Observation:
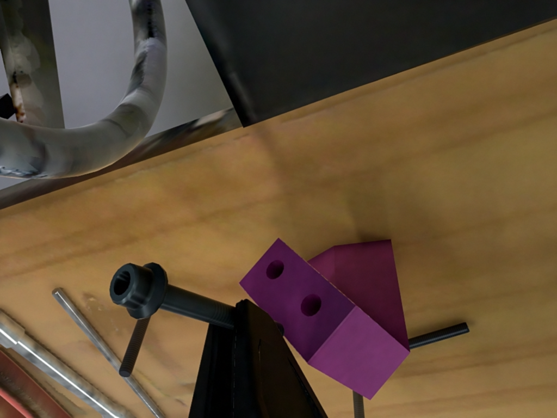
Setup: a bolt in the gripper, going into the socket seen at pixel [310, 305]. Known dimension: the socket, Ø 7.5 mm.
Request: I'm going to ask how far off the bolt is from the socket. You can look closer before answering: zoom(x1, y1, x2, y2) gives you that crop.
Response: zoom(200, 218, 400, 418)
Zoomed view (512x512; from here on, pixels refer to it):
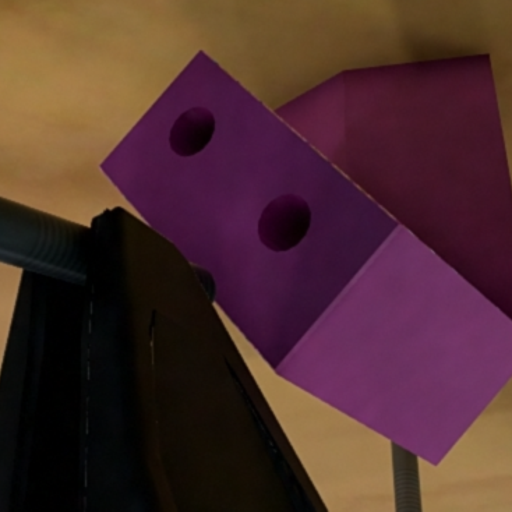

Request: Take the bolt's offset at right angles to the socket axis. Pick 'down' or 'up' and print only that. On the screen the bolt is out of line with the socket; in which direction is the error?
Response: down

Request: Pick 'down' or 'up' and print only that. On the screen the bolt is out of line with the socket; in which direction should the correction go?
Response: up

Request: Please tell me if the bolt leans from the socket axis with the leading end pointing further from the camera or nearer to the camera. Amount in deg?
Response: further, 4°

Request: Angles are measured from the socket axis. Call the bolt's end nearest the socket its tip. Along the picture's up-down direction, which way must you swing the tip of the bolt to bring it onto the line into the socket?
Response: Downward

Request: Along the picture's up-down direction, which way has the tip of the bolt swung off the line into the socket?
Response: Upward
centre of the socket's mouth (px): (283, 222)
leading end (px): (198, 292)
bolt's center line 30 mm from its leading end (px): (21, 235)
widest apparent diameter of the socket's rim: 62 px
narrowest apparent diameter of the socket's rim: 48 px
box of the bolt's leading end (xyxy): [178, 267, 219, 317]
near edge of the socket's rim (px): (305, 235)
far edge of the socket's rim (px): (263, 209)
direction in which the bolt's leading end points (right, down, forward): [0.57, 0.38, 0.73]
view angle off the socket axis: 37°
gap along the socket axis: 10.6 mm
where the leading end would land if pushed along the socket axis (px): (245, 321)
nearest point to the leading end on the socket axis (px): (240, 189)
